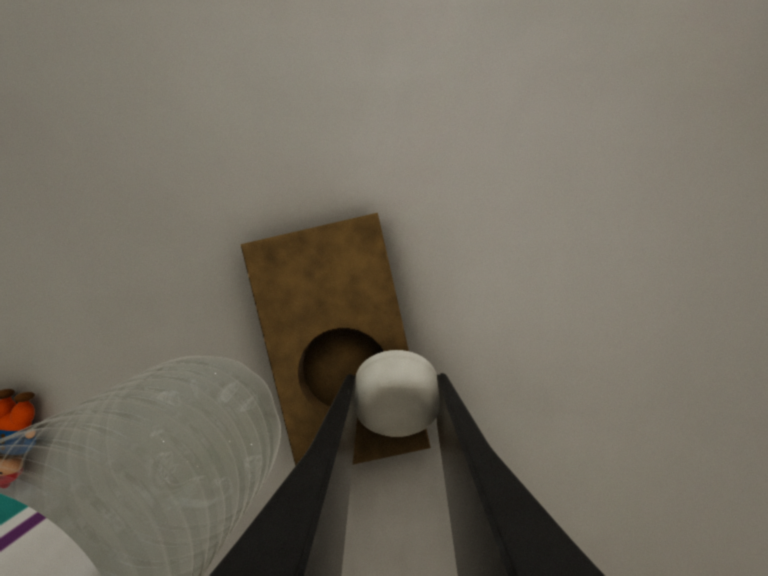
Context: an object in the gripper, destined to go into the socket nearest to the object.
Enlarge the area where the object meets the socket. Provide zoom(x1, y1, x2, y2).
zoom(190, 196, 570, 576)
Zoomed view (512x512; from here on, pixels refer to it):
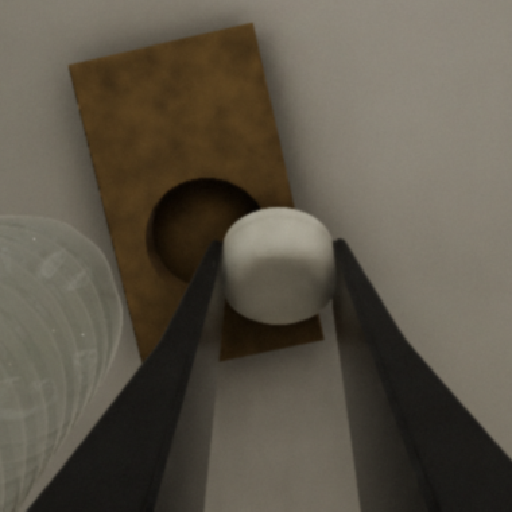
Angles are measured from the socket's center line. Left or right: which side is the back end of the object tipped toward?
Right
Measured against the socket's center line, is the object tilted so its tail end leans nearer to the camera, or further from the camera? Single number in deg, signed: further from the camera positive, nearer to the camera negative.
26
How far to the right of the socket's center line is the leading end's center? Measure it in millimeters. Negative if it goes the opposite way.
19
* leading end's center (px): x=277, y=251
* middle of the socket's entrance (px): x=207, y=239
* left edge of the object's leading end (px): x=222, y=244
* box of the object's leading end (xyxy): [222, 207, 333, 289]
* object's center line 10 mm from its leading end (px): x=278, y=281
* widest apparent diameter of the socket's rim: 124 px
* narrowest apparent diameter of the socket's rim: 121 px
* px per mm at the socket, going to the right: 3.6
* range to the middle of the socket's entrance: 13.6 cm
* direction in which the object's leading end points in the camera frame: [0.01, -0.49, 0.87]
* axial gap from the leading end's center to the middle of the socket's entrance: 9 mm
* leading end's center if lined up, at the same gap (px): x=202, y=249
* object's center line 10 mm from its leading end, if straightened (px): x=278, y=264
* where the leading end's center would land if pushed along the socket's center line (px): x=277, y=240
